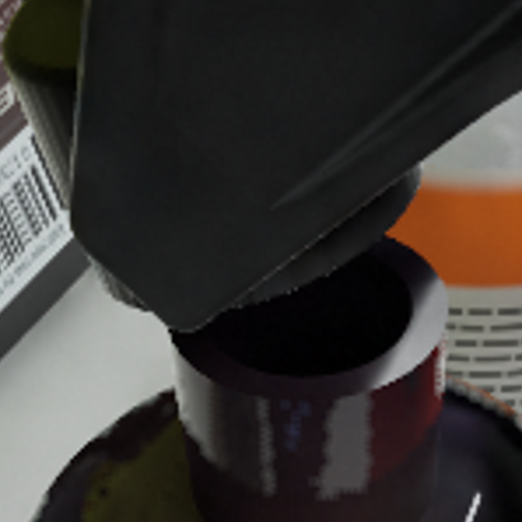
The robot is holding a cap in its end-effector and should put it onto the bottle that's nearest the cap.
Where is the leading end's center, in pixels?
[260, 216]
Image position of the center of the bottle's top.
[307, 307]
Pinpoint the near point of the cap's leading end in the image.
[255, 306]
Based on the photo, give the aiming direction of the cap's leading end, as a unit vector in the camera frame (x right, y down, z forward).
[0.28, 0.76, 0.58]
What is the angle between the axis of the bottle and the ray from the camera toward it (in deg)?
50.9
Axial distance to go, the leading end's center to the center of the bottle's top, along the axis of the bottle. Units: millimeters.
6.7 mm
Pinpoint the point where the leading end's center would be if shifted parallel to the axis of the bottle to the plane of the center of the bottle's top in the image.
[265, 284]
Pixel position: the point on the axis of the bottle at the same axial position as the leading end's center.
[304, 239]
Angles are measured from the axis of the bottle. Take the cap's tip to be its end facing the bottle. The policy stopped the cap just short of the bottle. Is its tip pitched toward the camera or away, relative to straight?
Its tip is pitched toward the camera.
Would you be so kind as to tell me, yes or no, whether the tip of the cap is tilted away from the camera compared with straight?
No
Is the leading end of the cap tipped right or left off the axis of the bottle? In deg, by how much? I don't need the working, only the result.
17.1 degrees right
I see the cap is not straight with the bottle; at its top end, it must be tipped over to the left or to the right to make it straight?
It must be tipped to the right.
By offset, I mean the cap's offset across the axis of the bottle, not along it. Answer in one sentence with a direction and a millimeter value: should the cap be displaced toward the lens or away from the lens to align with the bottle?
It should be displaced 3.0 mm toward the lens.
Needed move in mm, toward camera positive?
3.0 mm
